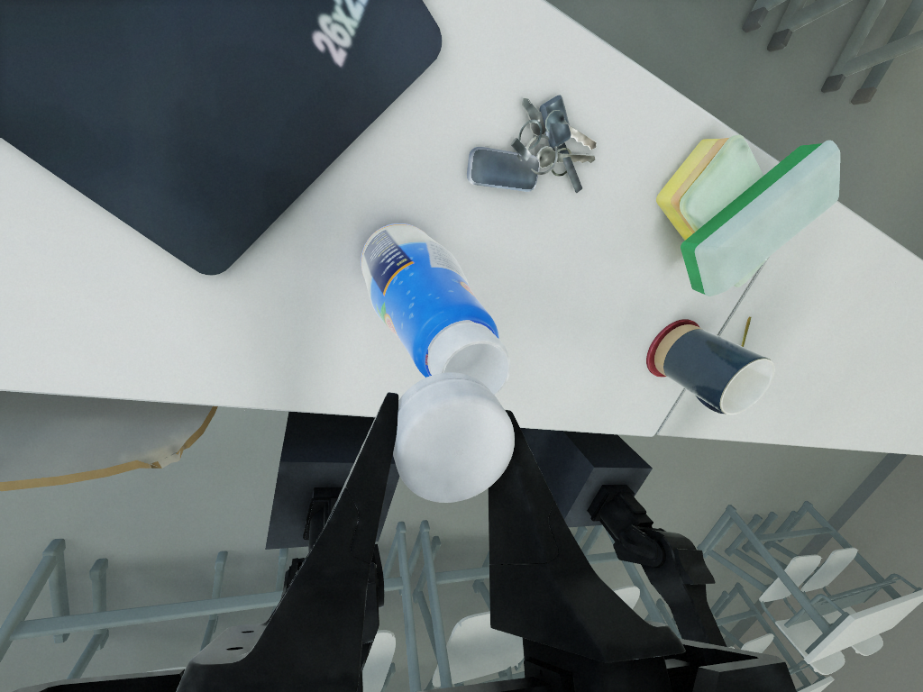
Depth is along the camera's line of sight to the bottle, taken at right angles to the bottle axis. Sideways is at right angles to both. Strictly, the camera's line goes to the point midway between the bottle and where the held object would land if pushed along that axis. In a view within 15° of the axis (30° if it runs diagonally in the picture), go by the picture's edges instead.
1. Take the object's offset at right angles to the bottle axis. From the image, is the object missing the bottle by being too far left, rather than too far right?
Yes
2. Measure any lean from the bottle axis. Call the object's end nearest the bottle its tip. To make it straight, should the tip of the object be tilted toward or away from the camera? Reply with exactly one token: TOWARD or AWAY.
TOWARD
